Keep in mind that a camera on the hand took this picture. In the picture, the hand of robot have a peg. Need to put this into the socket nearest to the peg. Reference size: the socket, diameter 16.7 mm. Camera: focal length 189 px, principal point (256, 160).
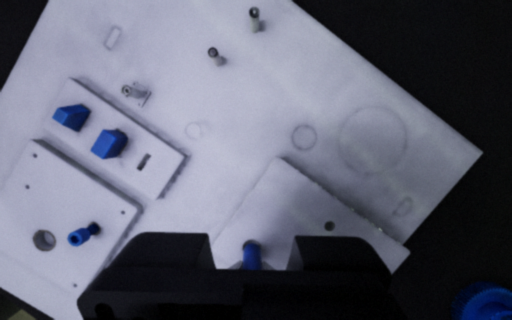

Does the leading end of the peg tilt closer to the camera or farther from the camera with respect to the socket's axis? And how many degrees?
Closer, 0.2°

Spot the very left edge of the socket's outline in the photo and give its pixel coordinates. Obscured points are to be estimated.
(242, 248)

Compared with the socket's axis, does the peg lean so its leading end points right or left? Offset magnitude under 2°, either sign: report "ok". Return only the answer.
ok

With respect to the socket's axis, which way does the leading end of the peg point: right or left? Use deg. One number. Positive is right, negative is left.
-0.2

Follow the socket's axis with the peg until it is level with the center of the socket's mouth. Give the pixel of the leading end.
(252, 250)

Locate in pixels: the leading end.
(252, 251)

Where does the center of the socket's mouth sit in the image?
(252, 248)

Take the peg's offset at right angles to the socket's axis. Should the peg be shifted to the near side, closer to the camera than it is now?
Yes

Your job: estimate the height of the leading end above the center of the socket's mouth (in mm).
1.8 mm

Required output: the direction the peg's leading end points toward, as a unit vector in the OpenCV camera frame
[0.00, -0.13, 0.99]

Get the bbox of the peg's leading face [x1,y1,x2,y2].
[243, 243, 261, 259]
